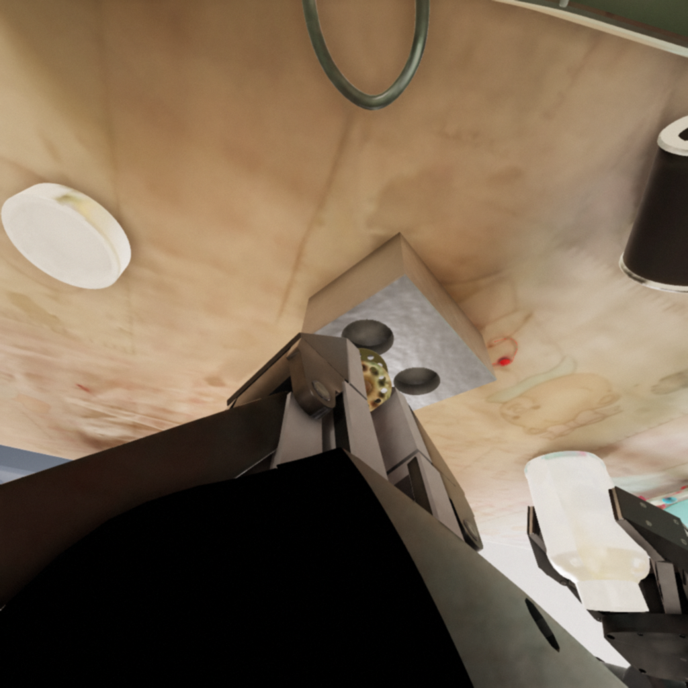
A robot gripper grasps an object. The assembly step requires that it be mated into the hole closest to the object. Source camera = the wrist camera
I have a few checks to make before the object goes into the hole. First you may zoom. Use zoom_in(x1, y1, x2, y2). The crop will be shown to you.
zoom_in(270, 270, 410, 410)
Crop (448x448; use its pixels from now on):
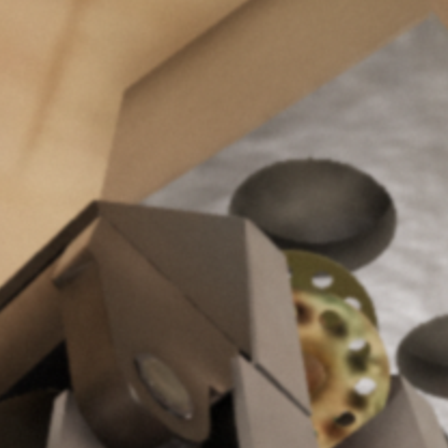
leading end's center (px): (292, 329)
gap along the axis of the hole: 18.1 mm
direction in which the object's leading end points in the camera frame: [0.05, -0.36, 0.93]
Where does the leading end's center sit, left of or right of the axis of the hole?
left
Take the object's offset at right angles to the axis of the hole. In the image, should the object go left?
No
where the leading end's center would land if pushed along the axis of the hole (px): (296, 220)
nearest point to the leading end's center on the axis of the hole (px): (309, 330)
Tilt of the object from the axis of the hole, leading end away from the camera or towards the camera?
away
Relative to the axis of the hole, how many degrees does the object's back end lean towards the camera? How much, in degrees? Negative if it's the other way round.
25
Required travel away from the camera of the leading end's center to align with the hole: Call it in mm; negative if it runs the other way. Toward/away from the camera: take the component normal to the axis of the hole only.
0.1
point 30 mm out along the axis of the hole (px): (307, 415)
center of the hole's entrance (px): (311, 221)
